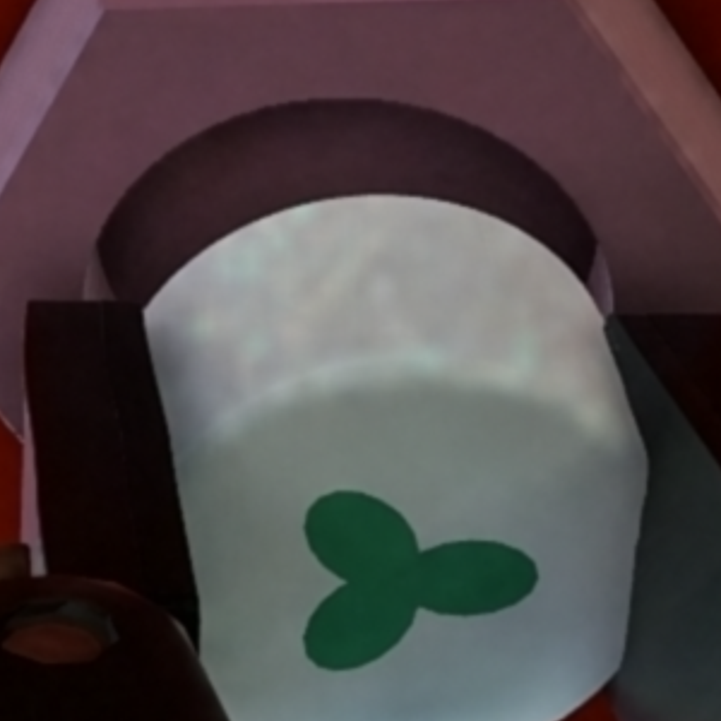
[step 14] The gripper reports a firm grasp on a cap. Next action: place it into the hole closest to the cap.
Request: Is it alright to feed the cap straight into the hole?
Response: No. Tilt the cap's back end 7° left, pivoting on its leading end. Shift the cap 0.8 mm left and 2.7 mm toward the camera. Then slide it straight in.
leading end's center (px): [360, 398]
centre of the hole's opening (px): [345, 318]
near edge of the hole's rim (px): [340, 97]
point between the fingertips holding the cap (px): [373, 468]
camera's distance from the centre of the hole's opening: 18.1 cm
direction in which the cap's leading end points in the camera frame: [-0.01, -0.47, 0.88]
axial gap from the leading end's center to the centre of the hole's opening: 4.3 mm
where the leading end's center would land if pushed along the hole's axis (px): [359, 354]
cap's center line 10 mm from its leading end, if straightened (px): [362, 508]
